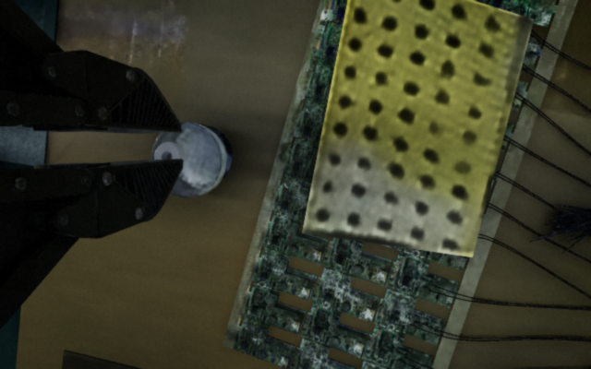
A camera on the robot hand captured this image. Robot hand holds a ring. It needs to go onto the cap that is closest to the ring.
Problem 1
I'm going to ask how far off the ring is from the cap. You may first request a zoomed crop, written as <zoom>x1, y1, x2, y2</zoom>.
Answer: <zoom>110, 50, 280, 220</zoom>
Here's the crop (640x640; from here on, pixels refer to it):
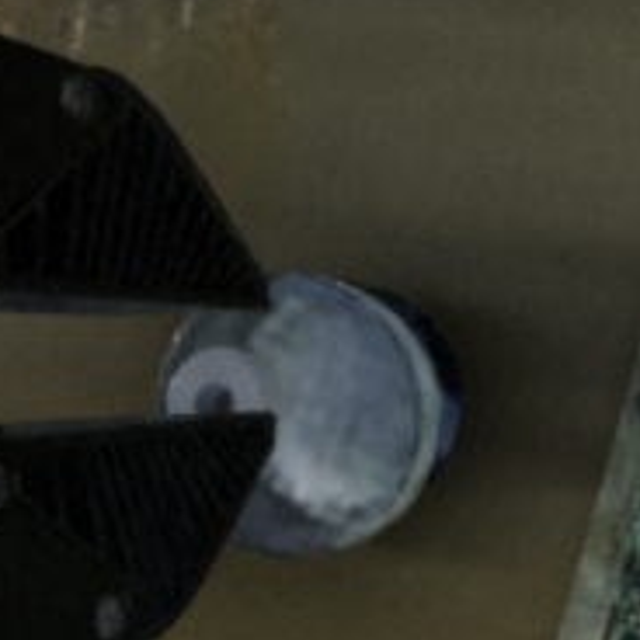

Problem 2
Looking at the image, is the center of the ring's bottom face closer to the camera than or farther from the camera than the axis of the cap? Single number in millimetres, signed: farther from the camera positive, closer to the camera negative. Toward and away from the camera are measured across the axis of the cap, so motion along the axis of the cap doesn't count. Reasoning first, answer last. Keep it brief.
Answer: Leading end at (233, 407), cap at (283, 416)
Gap along the axis ≈ 31.5 mm
Pushed straight on, it lands at (327, 409)
Its miss has a component of 44.2 px closer to the camera
Scale that way ≈ 5.86 px/mm
Offset = 44.2 / 5.86 = 7.5 mm
So: -7.5
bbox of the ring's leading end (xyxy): [182, 351, 286, 464]
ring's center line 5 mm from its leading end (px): (214, 404)
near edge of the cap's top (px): (421, 418)
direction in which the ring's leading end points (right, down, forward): [0.20, 0.03, 0.98]
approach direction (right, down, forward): [0.16, -0.06, 0.99]
